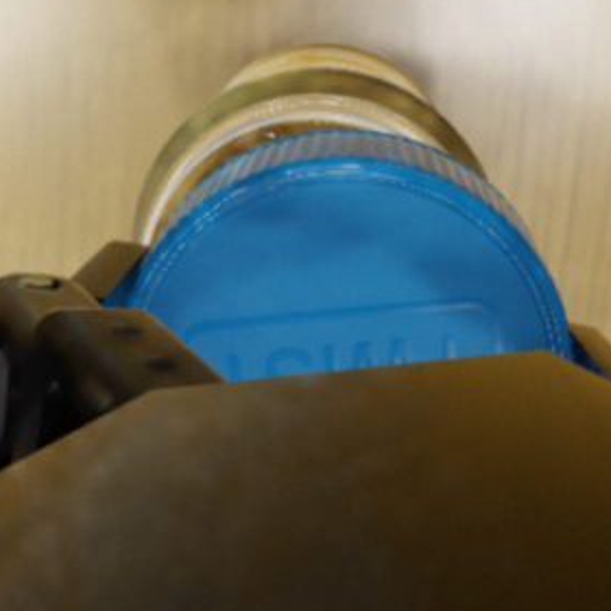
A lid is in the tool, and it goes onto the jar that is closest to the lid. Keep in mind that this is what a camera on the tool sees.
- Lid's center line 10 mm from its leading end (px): (344, 358)

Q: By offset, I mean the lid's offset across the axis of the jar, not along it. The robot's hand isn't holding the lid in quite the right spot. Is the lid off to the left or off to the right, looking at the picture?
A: It's off to the right.

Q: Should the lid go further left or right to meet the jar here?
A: left
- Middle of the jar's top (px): (315, 286)
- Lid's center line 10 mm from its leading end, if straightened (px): (346, 355)

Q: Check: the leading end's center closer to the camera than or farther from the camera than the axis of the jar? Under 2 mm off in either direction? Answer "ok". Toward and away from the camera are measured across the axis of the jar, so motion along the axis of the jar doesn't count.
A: Farther
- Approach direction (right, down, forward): [-0.04, -0.19, 0.98]
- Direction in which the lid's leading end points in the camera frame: [-0.02, -0.24, 0.97]
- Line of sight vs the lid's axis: 22°
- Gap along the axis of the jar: 9.7 mm

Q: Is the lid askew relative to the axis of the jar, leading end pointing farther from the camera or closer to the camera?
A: Closer
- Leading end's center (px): (345, 335)
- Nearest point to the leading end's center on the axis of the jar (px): (314, 302)
